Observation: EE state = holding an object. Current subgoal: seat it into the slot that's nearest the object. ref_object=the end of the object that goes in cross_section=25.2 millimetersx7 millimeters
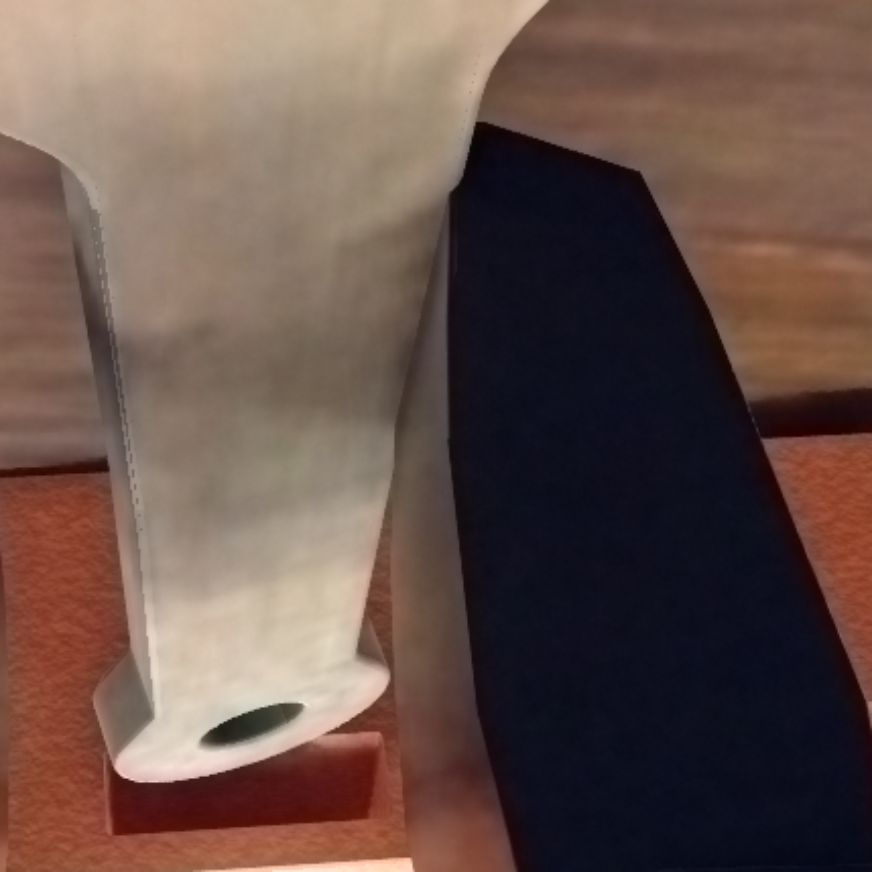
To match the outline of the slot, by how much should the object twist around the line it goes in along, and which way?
Clockwise, 14°.
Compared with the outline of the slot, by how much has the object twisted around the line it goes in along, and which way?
Anticlockwise, 14°.
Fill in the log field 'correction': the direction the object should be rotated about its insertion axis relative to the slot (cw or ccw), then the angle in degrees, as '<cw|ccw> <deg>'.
cw 14
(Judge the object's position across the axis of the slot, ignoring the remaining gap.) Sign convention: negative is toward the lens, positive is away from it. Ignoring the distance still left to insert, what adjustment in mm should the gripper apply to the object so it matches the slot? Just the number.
-2
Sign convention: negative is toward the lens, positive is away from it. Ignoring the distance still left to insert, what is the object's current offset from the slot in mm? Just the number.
2
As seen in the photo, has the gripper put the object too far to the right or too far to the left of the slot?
It has put it too far to the left.
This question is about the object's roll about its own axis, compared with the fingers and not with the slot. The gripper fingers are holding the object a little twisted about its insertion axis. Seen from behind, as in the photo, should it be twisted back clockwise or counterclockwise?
Clockwise
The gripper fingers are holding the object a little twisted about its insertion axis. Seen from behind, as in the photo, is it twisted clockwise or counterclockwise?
Counterclockwise
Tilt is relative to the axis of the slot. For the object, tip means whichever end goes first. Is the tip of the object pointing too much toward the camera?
No
